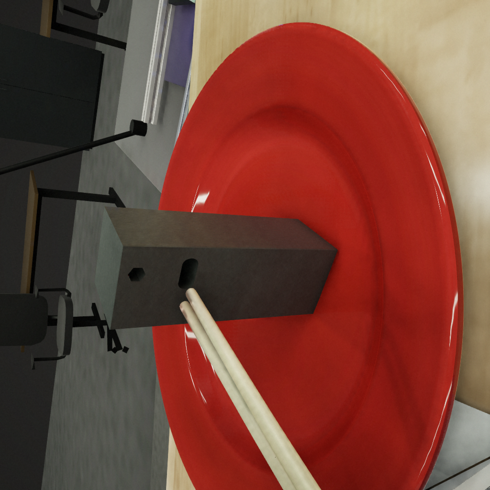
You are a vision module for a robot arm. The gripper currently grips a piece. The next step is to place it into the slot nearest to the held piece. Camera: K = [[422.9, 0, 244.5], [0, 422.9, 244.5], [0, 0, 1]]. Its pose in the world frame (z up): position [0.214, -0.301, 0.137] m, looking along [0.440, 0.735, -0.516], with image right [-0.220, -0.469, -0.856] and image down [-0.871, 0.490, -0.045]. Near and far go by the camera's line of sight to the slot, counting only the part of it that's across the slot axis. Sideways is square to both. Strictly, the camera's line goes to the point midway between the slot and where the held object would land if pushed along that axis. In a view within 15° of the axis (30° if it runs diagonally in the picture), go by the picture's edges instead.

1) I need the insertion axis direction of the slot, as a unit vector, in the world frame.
[0.84, 0.55, 0.00]
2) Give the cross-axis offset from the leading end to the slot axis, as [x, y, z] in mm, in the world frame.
[1.5, -2.2, -4.2]
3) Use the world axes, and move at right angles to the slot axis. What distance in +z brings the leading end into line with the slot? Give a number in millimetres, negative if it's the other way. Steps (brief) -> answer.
Move right ≈ 5.0 mm, along [0.34, -0.53, -0.78]
Move away from the camera ≈ 0.6 mm, along [-0.42, 0.65, -0.63]
z: 5.0 × -0.78 + 0.6 × -0.63 = -4.3 mm
Final answer: -4.3
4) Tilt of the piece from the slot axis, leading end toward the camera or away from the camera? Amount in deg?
Toward, 20 degrees
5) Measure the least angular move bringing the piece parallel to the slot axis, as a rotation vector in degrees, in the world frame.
[-7, 10, 16]
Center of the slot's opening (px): [188, 273]
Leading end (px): [186, 296]
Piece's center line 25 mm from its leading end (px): [221, 355]
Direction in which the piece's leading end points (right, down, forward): [-0.52, -0.68, 0.51]
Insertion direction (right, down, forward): [-0.44, -0.46, 0.77]
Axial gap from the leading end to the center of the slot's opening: 11.2 mm
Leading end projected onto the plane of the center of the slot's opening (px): [176, 280]
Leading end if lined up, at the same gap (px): [199, 290]
